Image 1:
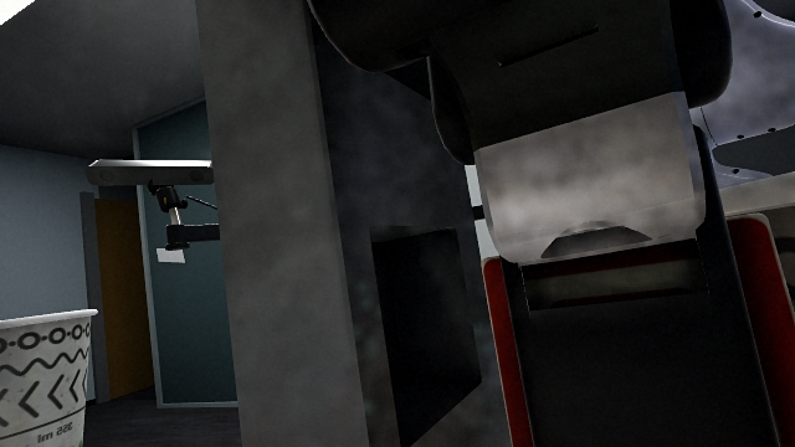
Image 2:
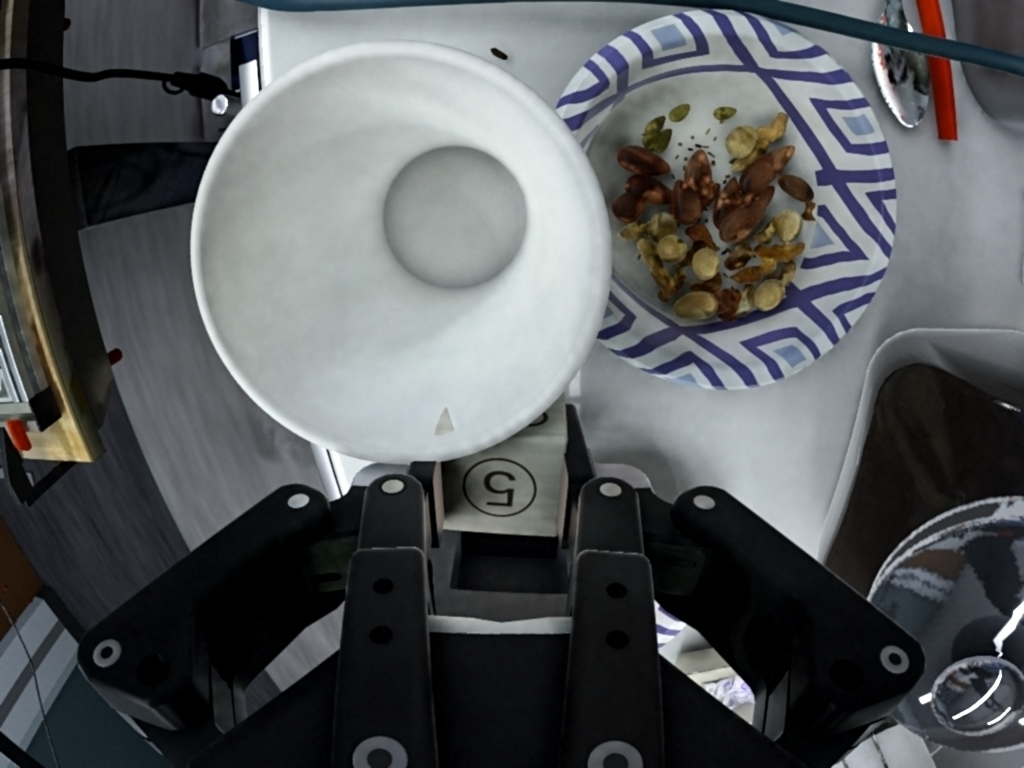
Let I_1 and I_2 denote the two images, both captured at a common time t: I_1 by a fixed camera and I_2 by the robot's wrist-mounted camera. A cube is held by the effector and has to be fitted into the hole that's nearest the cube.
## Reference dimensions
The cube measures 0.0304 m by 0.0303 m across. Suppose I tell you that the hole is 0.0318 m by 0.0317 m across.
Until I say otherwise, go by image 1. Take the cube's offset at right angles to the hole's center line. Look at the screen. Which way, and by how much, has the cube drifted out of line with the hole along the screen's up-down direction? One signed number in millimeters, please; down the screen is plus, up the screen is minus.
+6.6 mm
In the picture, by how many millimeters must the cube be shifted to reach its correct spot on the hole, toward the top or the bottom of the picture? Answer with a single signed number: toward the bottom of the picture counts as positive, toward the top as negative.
-6.6 mm
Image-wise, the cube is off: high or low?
Low
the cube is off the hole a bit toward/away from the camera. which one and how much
away, 4.2 mm
